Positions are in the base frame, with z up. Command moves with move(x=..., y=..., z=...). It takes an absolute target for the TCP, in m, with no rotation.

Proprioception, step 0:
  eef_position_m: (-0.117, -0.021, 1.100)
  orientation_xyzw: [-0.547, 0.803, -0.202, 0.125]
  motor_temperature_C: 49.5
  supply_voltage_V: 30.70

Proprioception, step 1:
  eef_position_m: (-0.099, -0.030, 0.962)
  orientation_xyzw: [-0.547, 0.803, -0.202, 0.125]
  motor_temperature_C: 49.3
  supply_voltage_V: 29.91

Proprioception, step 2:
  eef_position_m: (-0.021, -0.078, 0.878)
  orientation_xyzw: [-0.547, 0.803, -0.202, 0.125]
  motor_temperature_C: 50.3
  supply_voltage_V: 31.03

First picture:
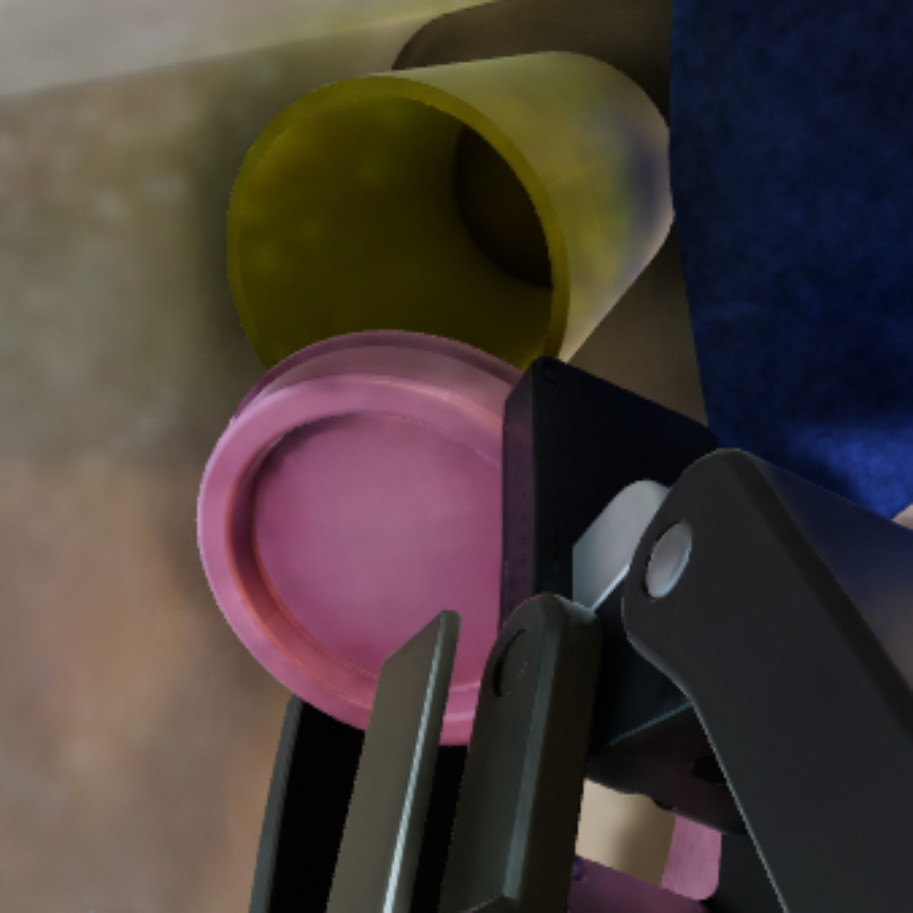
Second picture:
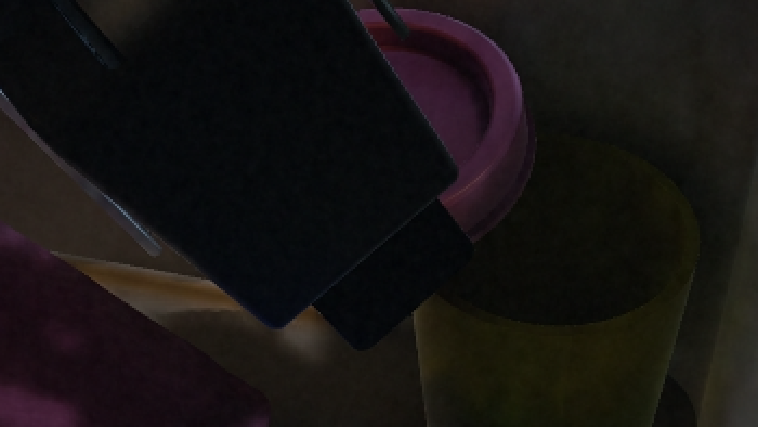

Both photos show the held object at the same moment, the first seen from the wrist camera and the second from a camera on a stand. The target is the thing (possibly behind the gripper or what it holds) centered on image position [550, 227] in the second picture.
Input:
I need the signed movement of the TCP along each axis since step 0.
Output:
(0.096, -0.057, -0.222)
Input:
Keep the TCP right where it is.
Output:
move(x=-0.021, y=-0.078, z=0.878)
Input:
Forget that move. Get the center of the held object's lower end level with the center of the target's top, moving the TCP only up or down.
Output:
move(x=-0.021, y=-0.078, z=0.867)
